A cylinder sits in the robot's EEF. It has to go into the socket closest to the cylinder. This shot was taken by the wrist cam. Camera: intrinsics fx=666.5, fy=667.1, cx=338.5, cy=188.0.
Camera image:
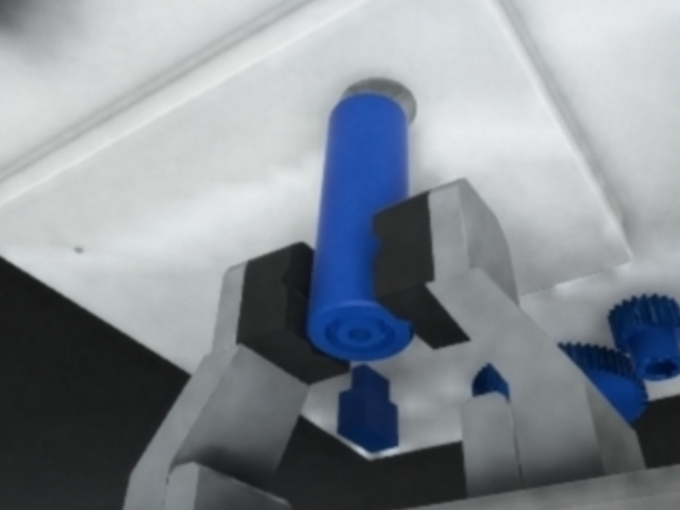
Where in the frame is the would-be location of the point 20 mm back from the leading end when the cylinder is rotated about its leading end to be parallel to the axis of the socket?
x=366, y=197

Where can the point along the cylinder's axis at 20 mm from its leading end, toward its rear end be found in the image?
x=365, y=195

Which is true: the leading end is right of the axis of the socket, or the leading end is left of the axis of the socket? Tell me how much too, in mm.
1.9 mm left

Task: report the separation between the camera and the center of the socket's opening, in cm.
14.5 cm

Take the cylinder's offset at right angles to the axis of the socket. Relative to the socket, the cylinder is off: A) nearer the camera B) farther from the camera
A

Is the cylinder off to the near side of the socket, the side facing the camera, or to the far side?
near

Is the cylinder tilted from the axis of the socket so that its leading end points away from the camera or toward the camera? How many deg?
1.5° away

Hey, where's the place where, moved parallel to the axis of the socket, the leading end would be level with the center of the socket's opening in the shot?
x=368, y=95

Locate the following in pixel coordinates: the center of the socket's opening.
x=377, y=110

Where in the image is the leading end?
x=368, y=124
